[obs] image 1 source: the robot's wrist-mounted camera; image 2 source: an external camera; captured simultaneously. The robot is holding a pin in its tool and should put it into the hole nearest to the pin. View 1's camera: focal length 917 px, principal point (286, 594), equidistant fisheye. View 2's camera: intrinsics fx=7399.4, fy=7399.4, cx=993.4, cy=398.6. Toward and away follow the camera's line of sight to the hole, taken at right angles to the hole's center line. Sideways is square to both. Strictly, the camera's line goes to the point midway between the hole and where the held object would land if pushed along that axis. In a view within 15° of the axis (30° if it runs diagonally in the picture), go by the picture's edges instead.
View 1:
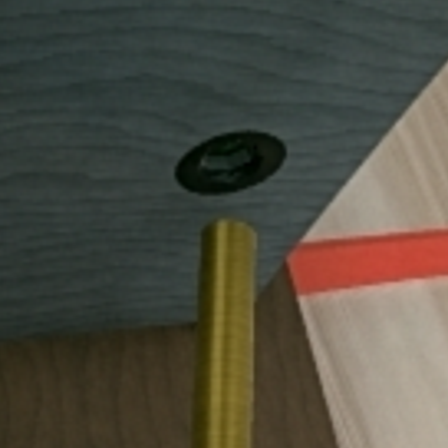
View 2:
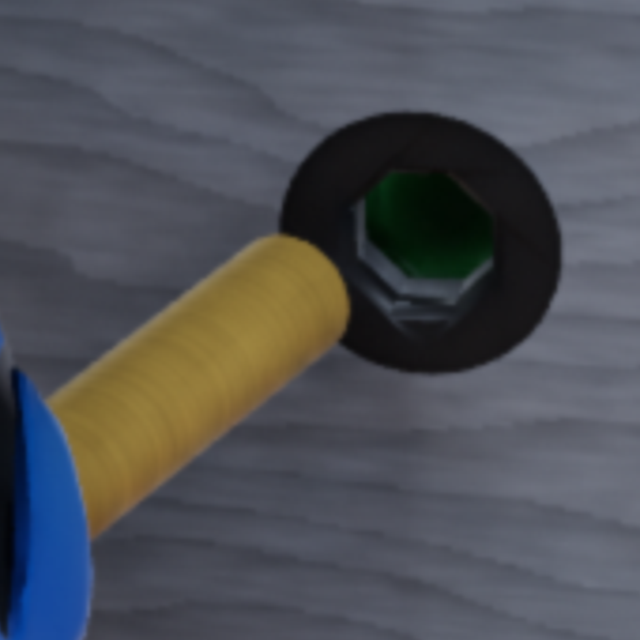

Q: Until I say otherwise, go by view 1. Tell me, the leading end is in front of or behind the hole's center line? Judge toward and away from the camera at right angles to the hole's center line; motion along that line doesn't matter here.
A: in front

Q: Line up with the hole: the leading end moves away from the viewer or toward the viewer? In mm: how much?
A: away, 5 mm

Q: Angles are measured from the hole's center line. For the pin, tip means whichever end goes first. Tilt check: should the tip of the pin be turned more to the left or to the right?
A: left

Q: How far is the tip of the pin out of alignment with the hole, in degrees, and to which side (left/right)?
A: 12 degrees, right

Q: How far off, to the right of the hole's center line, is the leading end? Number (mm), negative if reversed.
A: -3

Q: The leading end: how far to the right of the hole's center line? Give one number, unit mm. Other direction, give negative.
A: -3

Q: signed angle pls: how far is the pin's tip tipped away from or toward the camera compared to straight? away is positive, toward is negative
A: +8°

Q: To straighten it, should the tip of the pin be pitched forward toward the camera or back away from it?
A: The tip should be pitched forward toward the camera.
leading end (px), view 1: (228, 232)
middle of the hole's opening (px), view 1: (231, 163)
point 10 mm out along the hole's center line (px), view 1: (244, 215)
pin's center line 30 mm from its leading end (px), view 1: (221, 418)
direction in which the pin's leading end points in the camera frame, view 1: [0.00, -0.98, 0.22]
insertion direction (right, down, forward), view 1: [-0.22, -0.97, 0.10]
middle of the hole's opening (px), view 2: (422, 243)
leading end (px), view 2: (294, 293)
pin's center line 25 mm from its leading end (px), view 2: (94, 449)
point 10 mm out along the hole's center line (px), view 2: (388, 308)
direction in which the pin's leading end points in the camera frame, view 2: [0.38, -0.37, 0.84]
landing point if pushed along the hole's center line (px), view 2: (346, 196)
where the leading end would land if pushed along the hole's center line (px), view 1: (209, 152)

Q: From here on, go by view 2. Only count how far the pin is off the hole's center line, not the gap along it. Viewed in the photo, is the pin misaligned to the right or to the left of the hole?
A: Left

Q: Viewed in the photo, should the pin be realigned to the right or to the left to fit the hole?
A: Right
